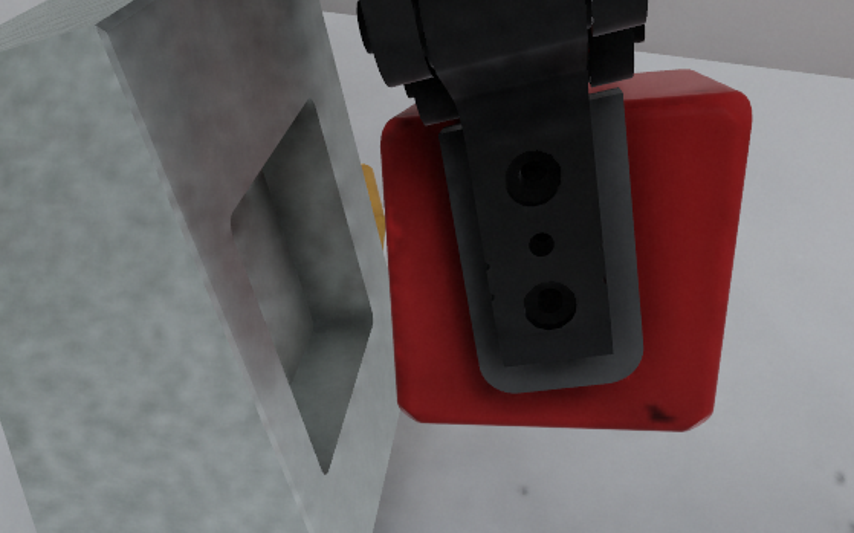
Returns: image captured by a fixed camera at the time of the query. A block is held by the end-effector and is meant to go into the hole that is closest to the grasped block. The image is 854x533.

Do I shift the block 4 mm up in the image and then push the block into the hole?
No. That move goes the wrong way. Swing the block's rear end 6.2° up in the image and 2.3° towards the camera, pivoting on its leading end. Roll it 13.7° counterclockwise, as seen from its rear end. Move the block 4 mm down in the image. Then push it straight in.

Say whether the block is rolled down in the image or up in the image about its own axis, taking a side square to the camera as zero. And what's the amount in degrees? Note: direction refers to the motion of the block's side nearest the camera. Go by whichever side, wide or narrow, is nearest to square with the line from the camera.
down, 14.7°

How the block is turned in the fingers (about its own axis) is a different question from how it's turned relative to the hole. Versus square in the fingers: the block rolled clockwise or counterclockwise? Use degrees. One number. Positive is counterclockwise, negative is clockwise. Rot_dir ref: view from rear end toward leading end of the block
-0.4
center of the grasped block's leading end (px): (412, 246)
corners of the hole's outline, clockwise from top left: (311, 93), (374, 319), (325, 481), (226, 220)
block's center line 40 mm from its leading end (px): (655, 238)
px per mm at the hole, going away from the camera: 1.8
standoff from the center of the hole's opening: 19 mm
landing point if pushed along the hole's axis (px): (315, 260)
